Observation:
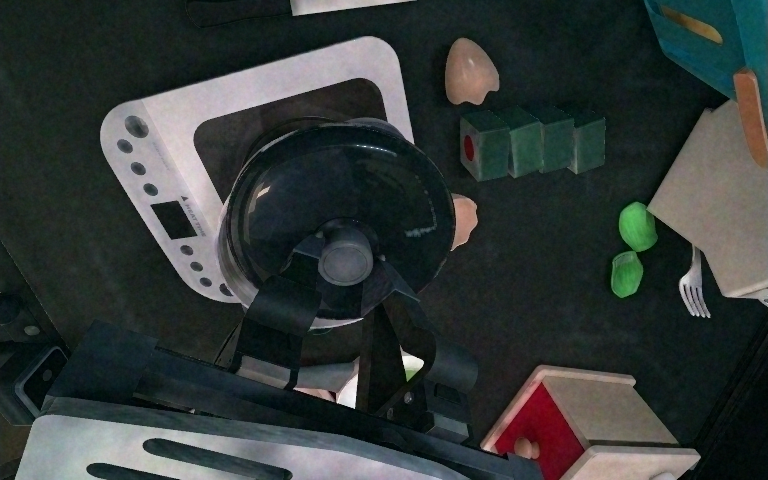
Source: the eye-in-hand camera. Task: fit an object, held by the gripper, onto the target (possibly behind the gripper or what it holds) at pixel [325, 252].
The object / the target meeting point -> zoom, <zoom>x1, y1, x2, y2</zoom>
<zoom>80, 0, 550, 470</zoom>
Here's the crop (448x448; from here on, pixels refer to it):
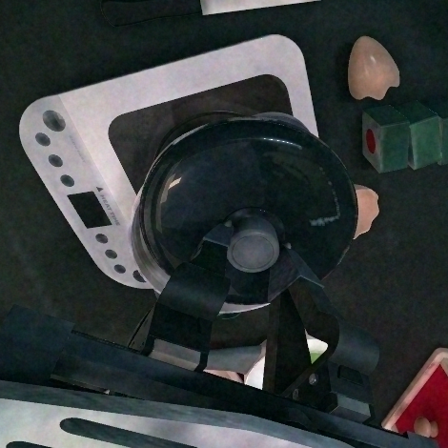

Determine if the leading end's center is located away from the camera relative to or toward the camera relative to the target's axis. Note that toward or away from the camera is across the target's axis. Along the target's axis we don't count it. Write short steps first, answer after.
Leading end at (251, 219), target at (234, 240)
Gap along the axis ≈ 9.6 mm
Pushed straight on, it lands at (249, 210)
Its miss has a component of 26.3 px toward the camera
Scale that way ≈ 1.47 px/mm
Offset = 26.3 / 1.47 = 17.9 mm
Answer: toward

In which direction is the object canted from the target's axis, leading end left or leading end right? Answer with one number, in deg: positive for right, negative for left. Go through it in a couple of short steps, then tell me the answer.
Leading end at (251, 219)
30 mm back along its center line: (252, 252)
If it were straight, that would be at (259, 251)
The difference has a component of 7.4 px left
At about 2.07 px/mm, that's 7.4 / 2.07 = 3.6 mm
Its tail end leans asin(3.6 / 30) = 7° that way, so its leading end points right
Answer: 7

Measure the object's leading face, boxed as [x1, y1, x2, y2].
[141, 115, 355, 297]

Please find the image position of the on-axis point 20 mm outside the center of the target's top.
(238, 260)

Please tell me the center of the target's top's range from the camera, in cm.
25.0 cm

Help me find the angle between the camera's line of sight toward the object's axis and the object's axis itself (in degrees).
32

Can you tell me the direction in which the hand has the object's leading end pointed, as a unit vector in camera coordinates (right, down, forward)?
[-0.09, -0.56, 0.83]
